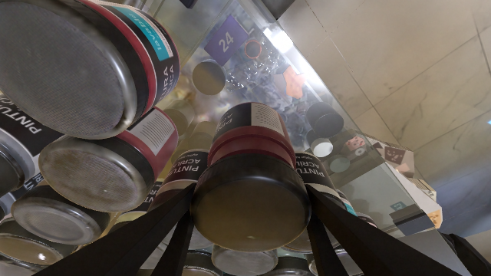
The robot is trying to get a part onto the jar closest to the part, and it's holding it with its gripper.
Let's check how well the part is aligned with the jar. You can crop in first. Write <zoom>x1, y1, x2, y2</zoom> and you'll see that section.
<zoom>190, 106, 360, 276</zoom>
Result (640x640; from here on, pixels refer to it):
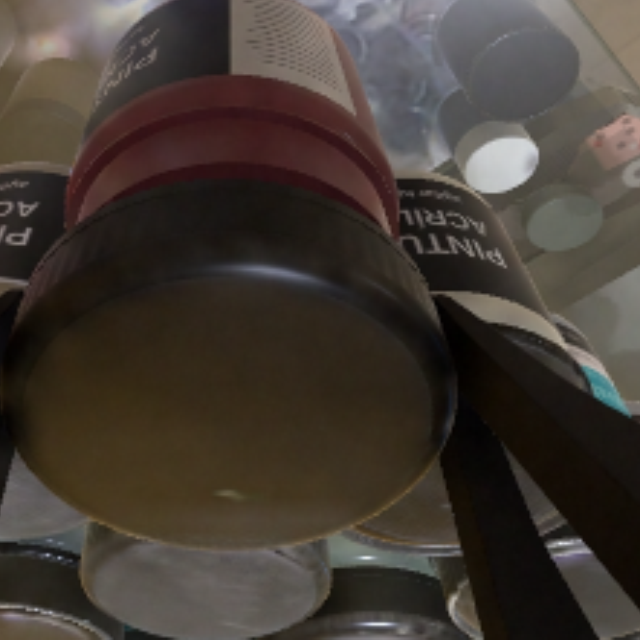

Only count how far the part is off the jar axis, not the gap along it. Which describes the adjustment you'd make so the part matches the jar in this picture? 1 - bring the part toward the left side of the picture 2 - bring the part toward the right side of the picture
2

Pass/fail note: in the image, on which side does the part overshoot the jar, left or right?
Left

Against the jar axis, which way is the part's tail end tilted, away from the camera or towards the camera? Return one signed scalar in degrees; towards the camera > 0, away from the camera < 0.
+4.3

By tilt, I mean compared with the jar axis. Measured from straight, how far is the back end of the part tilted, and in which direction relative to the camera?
4.3°, toward the camera

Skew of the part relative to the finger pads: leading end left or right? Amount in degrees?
0.4 degrees left

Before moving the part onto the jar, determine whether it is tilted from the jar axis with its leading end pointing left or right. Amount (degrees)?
0.3 degrees left

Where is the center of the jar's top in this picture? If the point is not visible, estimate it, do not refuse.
(231, 297)

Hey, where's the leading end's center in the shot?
(225, 350)

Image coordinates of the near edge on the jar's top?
(231, 160)

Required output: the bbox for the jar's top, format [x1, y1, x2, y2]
[63, 162, 403, 399]

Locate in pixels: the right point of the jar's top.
(402, 298)

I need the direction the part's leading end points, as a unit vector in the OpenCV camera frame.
[0.02, -0.47, 0.88]

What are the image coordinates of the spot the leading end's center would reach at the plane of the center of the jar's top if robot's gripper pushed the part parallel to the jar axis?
(226, 298)
